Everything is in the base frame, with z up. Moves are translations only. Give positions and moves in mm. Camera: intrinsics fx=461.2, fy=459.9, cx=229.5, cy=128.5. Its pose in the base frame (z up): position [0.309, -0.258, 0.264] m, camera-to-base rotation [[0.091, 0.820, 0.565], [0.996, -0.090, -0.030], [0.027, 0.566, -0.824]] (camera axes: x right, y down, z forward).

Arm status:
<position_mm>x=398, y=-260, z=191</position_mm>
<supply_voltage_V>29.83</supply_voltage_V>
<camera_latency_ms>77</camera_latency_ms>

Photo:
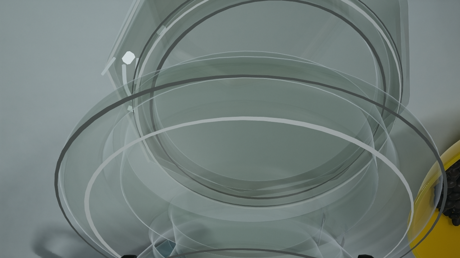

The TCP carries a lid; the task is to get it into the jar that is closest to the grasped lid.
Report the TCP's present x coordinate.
398
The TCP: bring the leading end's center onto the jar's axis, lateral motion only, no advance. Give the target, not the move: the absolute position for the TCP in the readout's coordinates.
x=405, y=-251, z=191
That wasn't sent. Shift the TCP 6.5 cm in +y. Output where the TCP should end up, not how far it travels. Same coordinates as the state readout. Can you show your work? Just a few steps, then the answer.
Now at x=398, y=-260, z=191
Move by x=0, y=65, z=0
x: 398 + 0 = 398
y: -260 + 65 = -195
z: 191 + 0 = 191
Answer: x=398, y=-195, z=191
